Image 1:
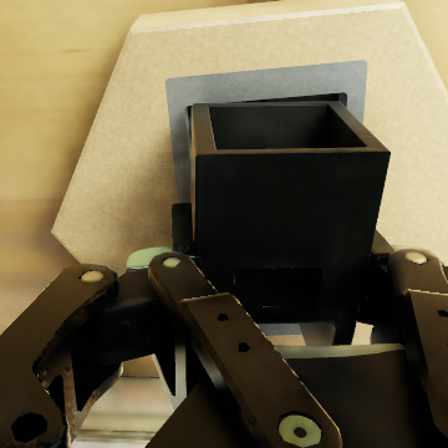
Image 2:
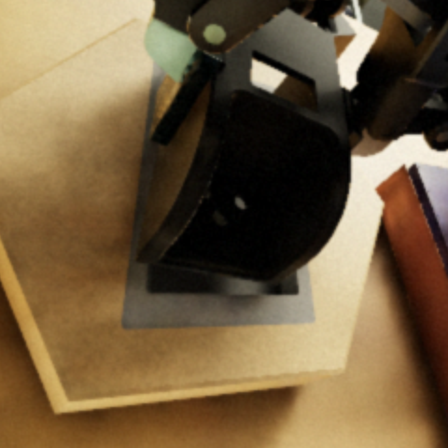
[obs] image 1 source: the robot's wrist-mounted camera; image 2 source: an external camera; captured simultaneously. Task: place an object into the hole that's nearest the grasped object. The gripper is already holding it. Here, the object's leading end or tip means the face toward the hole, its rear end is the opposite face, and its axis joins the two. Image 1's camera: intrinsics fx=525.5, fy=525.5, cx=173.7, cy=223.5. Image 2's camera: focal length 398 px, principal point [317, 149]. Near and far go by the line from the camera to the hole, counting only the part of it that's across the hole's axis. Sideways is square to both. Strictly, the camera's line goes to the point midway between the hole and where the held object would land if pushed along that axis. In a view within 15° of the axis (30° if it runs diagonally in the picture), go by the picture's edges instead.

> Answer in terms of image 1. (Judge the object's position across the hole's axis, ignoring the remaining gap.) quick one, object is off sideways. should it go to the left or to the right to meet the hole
to the right

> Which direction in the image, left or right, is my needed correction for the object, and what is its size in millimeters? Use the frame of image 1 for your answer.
Right, 3.2 mm

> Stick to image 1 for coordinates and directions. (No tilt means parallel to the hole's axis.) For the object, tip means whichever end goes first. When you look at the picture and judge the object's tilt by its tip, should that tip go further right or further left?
The tip should go further right.

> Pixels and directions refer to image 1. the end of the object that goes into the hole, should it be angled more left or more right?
right

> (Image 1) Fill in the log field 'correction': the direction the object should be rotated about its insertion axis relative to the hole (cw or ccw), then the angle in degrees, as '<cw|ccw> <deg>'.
ccw 5

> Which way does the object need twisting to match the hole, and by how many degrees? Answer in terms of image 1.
Counterclockwise, 5°

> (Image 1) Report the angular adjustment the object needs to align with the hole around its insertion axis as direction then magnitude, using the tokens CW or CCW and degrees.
CCW 5

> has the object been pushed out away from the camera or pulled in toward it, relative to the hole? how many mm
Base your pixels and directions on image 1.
pulled in toward the camera, 2.5 mm
